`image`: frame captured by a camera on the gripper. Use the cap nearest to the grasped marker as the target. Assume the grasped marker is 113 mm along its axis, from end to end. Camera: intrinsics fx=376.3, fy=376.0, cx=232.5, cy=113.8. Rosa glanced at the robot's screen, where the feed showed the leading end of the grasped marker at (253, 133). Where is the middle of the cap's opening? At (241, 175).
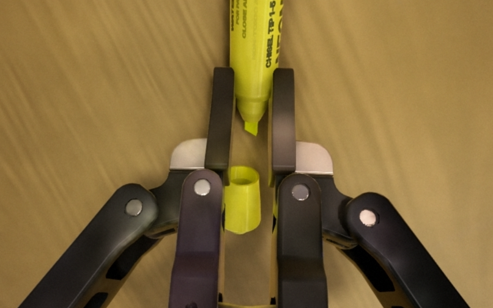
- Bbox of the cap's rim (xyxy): [225, 166, 257, 185]
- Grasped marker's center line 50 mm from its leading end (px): (259, 11)
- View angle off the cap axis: 55°
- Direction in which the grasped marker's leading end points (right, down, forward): [-0.01, 0.81, 0.58]
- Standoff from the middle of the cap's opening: 18.3 mm
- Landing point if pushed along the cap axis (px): (250, 171)
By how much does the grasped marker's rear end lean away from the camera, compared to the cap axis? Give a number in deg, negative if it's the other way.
-10
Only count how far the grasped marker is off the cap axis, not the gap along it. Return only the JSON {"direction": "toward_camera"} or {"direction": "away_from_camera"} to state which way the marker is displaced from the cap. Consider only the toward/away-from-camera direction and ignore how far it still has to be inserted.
{"direction": "away_from_camera"}
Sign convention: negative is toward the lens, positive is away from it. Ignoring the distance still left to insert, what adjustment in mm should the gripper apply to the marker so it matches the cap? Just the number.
-3.0
